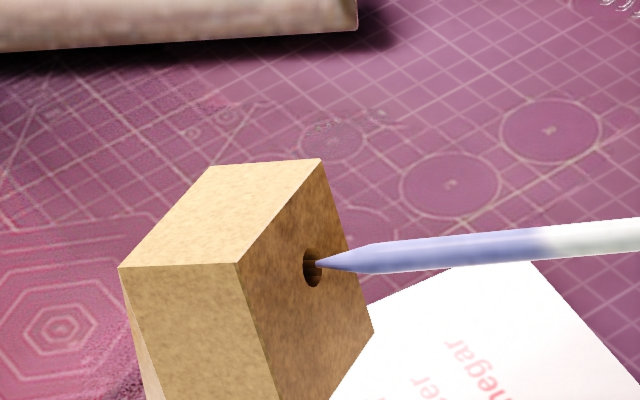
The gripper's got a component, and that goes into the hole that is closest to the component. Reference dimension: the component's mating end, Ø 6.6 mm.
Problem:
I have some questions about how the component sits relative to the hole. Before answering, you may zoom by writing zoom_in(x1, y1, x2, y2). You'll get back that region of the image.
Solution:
zoom_in(280, 200, 420, 340)
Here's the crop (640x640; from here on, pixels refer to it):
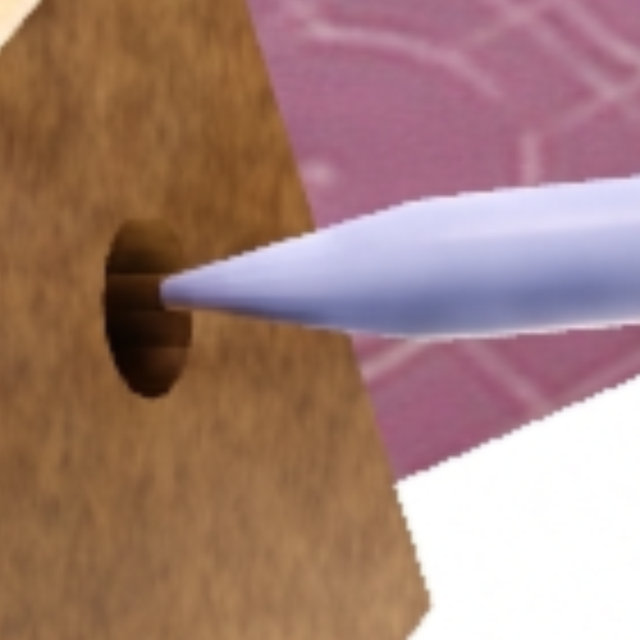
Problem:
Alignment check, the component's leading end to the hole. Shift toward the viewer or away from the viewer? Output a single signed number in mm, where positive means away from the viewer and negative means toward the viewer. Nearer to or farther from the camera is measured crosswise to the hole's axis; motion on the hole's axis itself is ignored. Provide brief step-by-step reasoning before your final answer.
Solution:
Leading end at (169, 294), hole at (148, 304)
Gap along the axis ≈ 2.6 mm
Pushed straight in, it lands at (122, 296)
Its miss has a component of 25.6 px toward the viewer
Scale that way ≈ 9.64 px/mm
Offset = 25.6 / 9.64 = 2.7 mm
Final answer: 2.7
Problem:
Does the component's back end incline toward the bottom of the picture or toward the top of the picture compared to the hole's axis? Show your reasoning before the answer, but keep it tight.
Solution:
Leading end at (169, 294)
20 mm back along its center line: (524, 260)
If it were straight, that would be at (531, 278)
The difference has a component of 18.1 px toward the top of the picture
At about 20.64 px/mm, that's 18.1 / 20.64 = 0.9 mm
Its back end leans asin(0.9 / 20) = 3° that way, so its leading end points toward the bottom of the picture
Final answer: Up
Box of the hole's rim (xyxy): [102, 209, 194, 400]
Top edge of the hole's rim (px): (144, 209)
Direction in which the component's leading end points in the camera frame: [-0.86, 0.10, 0.50]
